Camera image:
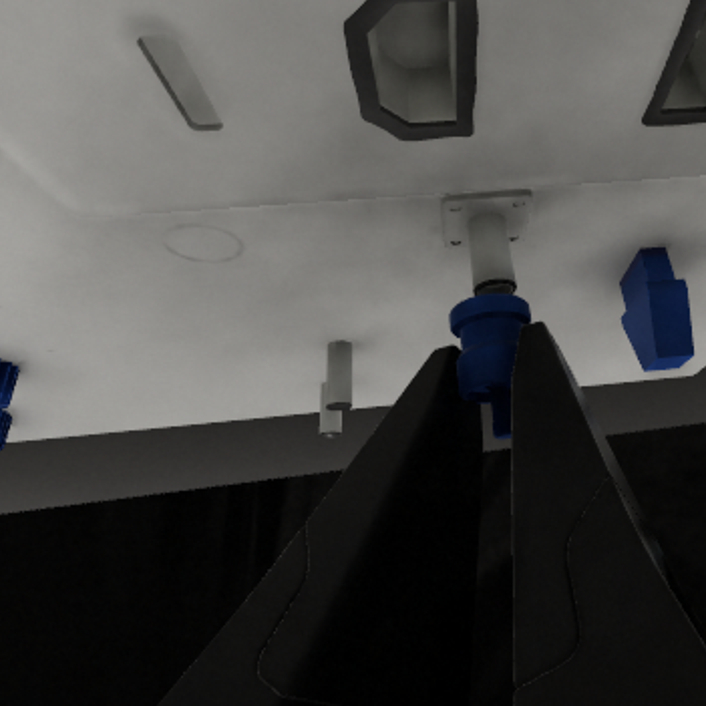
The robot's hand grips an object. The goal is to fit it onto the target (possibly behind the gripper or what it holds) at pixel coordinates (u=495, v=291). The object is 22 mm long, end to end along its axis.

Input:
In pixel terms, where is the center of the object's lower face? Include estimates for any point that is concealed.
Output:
(488, 310)

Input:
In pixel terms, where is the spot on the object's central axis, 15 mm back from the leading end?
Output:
(499, 392)

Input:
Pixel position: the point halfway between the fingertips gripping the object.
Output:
(503, 343)

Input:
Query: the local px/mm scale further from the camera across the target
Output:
2.3

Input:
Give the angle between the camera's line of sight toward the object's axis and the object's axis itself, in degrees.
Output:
66

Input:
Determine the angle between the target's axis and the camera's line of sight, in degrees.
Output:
64

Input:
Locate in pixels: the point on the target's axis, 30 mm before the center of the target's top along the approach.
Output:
(517, 454)

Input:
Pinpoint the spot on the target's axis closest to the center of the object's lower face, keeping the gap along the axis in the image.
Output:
(499, 318)

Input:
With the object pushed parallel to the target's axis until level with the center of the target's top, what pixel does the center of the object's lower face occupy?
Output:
(485, 282)

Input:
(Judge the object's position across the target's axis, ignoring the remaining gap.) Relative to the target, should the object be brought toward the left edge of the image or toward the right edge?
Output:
It should be brought toward the right edge.

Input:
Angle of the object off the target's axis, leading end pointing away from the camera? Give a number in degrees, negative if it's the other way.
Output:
0

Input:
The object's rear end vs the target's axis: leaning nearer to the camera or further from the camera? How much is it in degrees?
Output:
0 degrees

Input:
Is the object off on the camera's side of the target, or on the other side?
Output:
the camera's side

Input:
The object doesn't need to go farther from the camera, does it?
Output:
Yes, it does.
